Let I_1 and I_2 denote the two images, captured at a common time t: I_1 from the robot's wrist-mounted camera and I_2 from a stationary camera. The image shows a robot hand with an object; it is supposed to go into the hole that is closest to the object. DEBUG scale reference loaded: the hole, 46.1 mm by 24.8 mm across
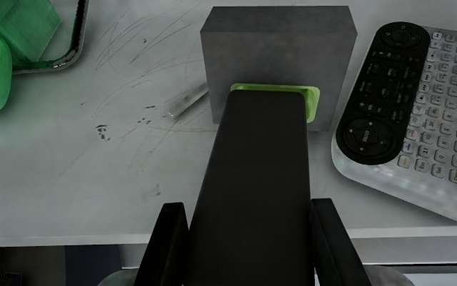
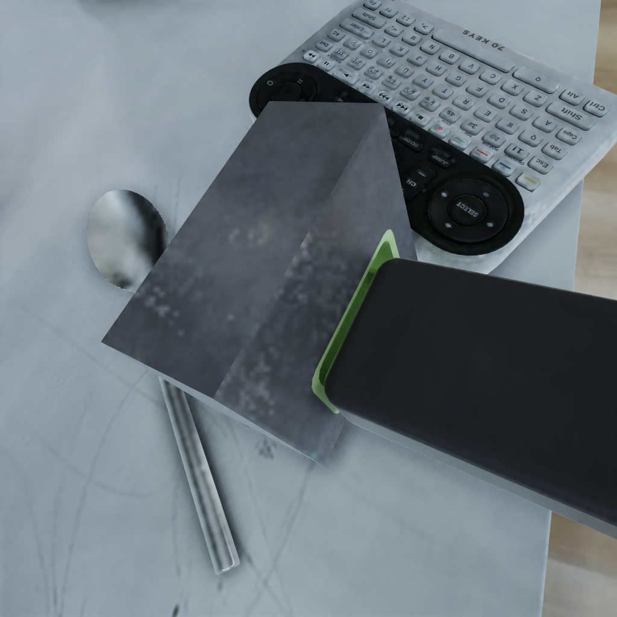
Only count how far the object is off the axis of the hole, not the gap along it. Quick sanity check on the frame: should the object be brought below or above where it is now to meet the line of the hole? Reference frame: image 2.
Above
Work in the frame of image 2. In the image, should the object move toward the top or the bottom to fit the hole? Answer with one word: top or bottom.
top
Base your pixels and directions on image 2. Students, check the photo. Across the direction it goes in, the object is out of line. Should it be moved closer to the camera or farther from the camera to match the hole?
Farther
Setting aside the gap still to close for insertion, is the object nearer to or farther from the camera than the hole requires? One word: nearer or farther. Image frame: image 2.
nearer
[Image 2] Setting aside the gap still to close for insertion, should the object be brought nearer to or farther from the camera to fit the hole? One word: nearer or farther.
farther
